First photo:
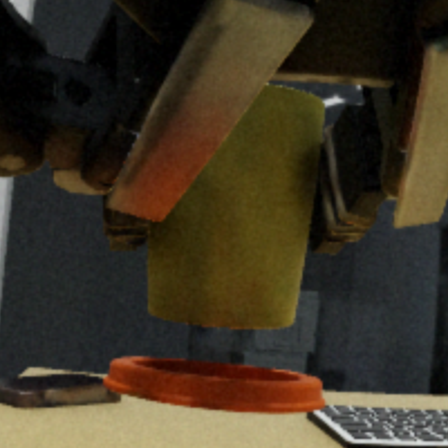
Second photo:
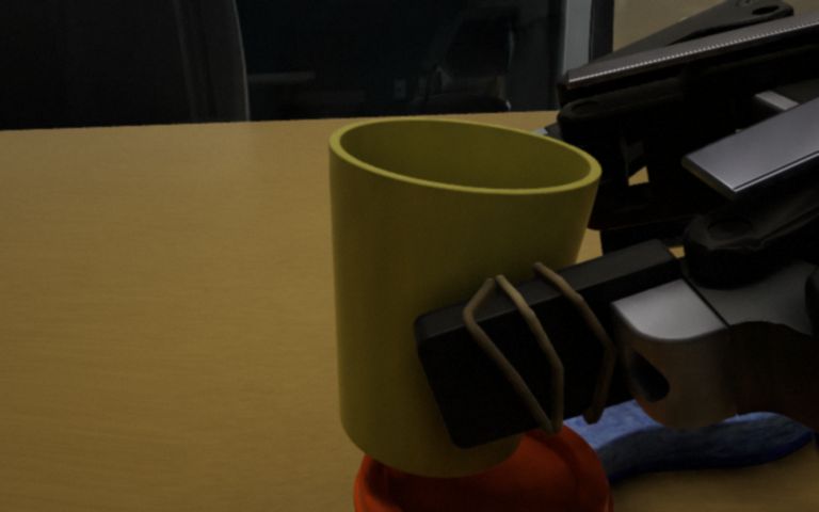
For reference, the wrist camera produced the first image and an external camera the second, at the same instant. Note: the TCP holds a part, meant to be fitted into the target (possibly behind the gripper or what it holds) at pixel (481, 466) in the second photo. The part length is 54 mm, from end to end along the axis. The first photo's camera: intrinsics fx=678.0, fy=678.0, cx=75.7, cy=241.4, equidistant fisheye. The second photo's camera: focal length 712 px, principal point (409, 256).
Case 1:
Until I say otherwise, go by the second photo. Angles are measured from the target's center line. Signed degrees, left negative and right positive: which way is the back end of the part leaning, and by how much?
+6°

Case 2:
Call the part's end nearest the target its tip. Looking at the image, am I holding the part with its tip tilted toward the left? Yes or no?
Yes

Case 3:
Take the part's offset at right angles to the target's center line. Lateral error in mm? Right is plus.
-10.0 mm

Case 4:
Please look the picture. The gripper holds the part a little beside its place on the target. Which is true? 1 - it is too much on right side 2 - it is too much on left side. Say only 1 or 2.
2

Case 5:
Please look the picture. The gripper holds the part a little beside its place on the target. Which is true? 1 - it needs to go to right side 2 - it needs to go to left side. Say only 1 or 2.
1
